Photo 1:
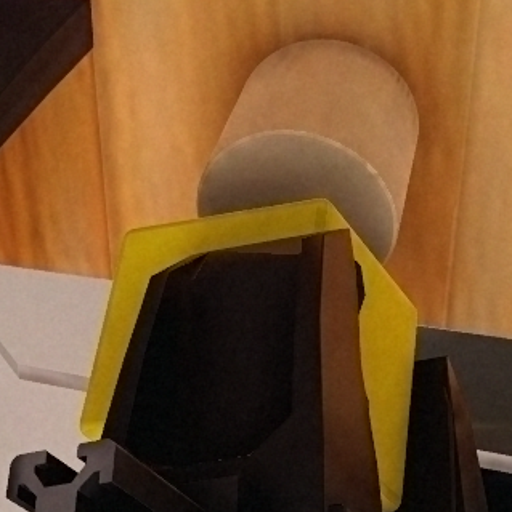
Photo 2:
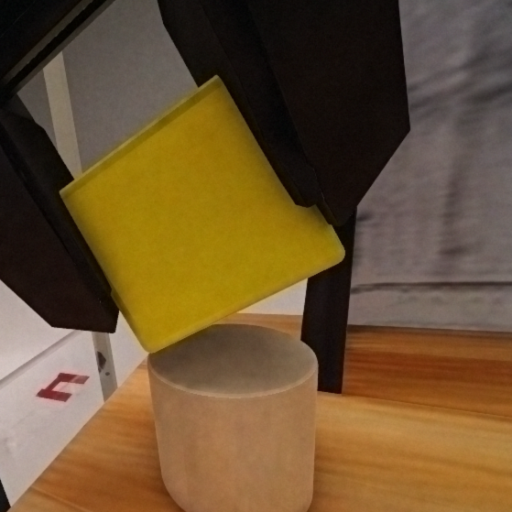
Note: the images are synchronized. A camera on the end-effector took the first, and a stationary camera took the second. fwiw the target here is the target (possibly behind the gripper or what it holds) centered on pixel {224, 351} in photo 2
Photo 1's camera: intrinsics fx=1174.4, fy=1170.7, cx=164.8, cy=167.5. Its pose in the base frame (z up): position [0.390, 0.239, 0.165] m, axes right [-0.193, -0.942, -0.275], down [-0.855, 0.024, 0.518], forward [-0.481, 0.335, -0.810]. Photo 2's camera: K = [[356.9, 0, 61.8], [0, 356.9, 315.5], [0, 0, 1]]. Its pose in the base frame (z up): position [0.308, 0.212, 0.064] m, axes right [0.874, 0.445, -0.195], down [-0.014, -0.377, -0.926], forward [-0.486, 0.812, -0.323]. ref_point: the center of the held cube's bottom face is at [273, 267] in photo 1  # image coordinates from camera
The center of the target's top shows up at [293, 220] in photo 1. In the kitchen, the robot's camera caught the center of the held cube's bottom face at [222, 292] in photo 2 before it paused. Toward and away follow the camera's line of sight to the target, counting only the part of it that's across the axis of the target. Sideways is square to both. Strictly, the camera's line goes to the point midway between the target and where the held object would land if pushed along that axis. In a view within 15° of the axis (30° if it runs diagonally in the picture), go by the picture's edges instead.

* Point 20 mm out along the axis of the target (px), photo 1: [264, 307]
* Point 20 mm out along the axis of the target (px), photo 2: [218, 246]
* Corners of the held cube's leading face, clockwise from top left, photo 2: [151, 310], [279, 242], [354, 259], [147, 359]
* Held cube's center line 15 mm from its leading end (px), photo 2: [180, 220]
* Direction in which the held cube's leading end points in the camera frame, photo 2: [0.53, 0.84, 0.09]
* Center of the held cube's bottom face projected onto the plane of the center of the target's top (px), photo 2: [225, 350]
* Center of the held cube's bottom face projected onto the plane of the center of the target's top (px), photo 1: [289, 219]
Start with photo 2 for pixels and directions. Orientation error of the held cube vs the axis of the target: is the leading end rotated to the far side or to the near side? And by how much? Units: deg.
2.6° to the near side
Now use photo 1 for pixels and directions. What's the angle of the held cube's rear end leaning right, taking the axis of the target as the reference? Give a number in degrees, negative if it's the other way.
+9.1
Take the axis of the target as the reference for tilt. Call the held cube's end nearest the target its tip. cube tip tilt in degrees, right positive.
-9.1
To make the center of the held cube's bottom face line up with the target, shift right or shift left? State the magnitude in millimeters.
0.6 mm right
